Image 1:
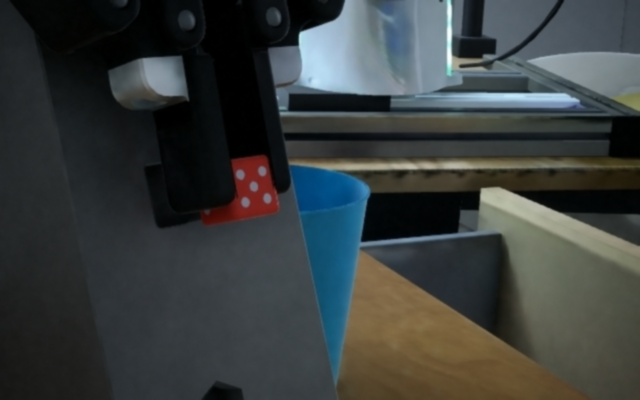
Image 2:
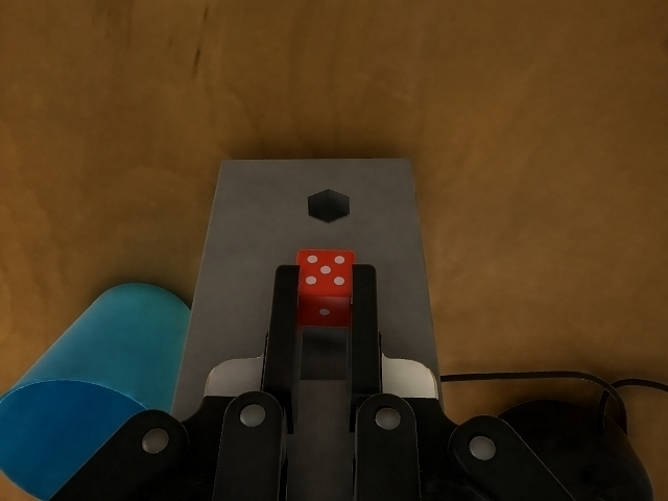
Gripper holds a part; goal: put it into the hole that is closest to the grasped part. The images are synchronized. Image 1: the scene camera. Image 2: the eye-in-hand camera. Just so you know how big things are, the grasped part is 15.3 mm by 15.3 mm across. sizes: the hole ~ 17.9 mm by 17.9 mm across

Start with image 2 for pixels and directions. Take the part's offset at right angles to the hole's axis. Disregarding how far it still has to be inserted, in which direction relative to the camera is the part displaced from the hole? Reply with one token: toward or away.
away
